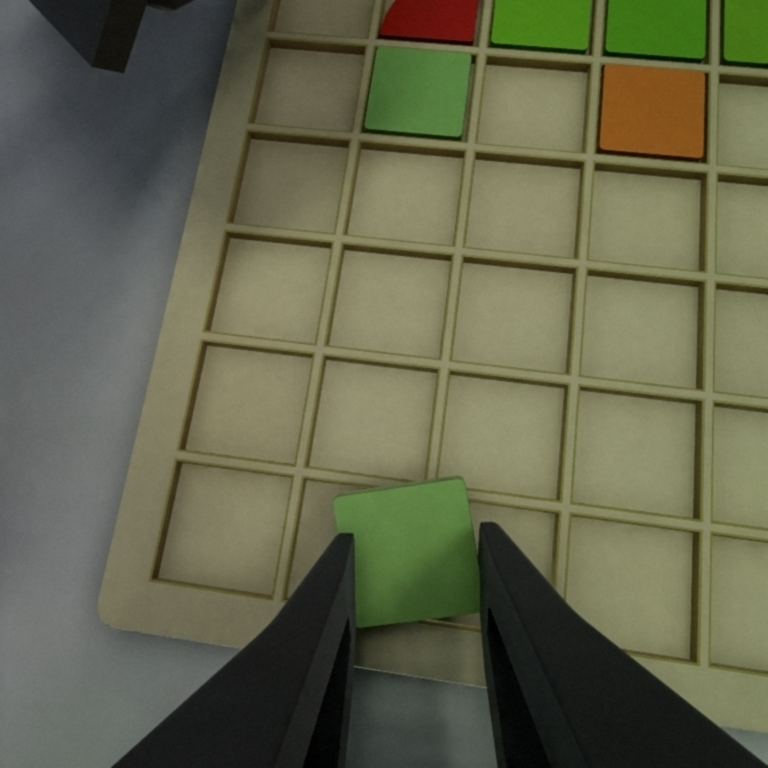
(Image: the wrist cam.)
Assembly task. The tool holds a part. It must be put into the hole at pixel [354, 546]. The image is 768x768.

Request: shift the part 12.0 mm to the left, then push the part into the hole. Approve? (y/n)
No. Tilt the part's tail end 3 degrees to the right and 15 degrees toward the top of the picture, pivoting on its leading end. Roll it 16 degrees clockwise, as seen from its tail end. Then make that move, and slide it straight in.
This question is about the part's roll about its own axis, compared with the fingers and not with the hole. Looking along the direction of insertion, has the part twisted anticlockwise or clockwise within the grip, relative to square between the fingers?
anticlockwise
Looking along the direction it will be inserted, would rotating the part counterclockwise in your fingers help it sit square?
No
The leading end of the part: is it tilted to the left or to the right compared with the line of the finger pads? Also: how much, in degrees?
Right, 4 degrees
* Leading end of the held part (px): (409, 548)
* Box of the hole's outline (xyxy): [283, 478, 423, 618]
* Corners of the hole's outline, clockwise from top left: (303, 478), (423, 494), (408, 618), (283, 599)
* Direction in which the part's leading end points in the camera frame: [0.11, -0.02, 0.99]
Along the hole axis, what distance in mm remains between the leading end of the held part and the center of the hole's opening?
Can't tell exactly when looking along the axis: roughly 12 to 27 mm. A side view would settle it.
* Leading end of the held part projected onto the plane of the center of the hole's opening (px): (410, 546)
